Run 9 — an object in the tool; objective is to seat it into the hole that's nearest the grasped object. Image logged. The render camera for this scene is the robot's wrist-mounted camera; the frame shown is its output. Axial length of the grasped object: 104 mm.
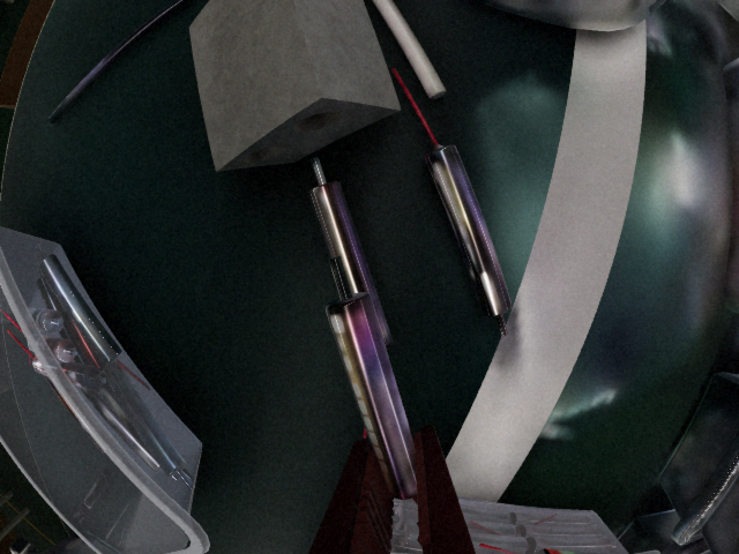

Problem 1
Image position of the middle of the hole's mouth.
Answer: (317, 122)
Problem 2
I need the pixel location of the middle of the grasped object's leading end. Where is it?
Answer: (334, 257)
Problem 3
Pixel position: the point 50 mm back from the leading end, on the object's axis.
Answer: (391, 436)
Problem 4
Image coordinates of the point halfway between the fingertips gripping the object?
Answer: (402, 465)
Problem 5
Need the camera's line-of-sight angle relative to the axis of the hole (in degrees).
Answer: 72.3°
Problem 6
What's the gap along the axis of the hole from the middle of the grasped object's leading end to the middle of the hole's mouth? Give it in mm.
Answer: 33.6 mm
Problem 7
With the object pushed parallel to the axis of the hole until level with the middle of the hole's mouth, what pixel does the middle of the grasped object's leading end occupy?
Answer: (296, 123)
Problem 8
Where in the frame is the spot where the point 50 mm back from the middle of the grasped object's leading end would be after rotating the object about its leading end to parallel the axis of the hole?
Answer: (388, 430)
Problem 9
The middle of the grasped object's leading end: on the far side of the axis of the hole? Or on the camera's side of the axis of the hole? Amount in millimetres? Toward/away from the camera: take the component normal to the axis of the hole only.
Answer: camera's side, 3.7 mm
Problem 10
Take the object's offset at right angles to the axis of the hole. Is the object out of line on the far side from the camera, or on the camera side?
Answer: On the camera side, 3.7 mm.
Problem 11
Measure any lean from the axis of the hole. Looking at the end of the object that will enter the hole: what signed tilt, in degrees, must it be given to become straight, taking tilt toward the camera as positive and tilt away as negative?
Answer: 3.9°
